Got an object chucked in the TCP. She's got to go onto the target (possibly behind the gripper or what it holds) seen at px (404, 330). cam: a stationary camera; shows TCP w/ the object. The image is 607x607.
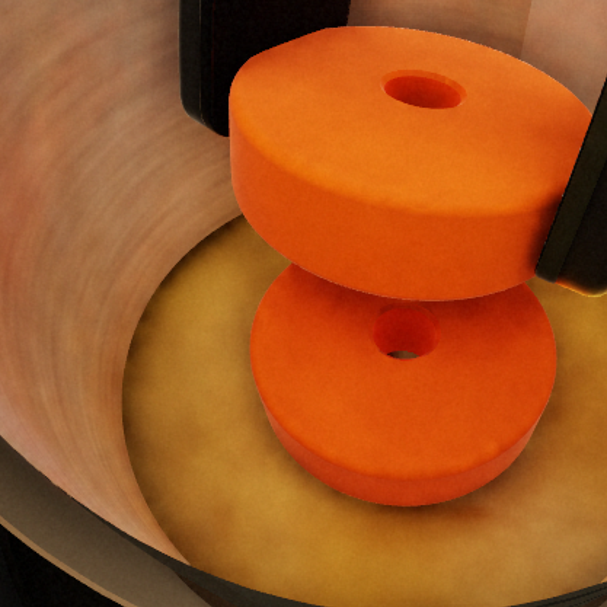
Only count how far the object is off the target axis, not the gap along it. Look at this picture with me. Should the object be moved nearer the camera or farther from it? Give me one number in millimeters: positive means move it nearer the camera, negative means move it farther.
+7.5 mm
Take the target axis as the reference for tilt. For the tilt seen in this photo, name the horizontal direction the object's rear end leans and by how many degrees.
Right, 4°
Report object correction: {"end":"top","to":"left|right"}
{"end":"top","to":"left"}
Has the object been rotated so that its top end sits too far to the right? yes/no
yes
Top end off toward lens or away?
away
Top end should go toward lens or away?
toward
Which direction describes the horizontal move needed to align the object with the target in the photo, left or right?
Right
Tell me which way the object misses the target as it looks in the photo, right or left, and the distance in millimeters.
Left, 0.8 millimeters
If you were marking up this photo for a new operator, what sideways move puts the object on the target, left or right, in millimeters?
Right, 0.8 mm
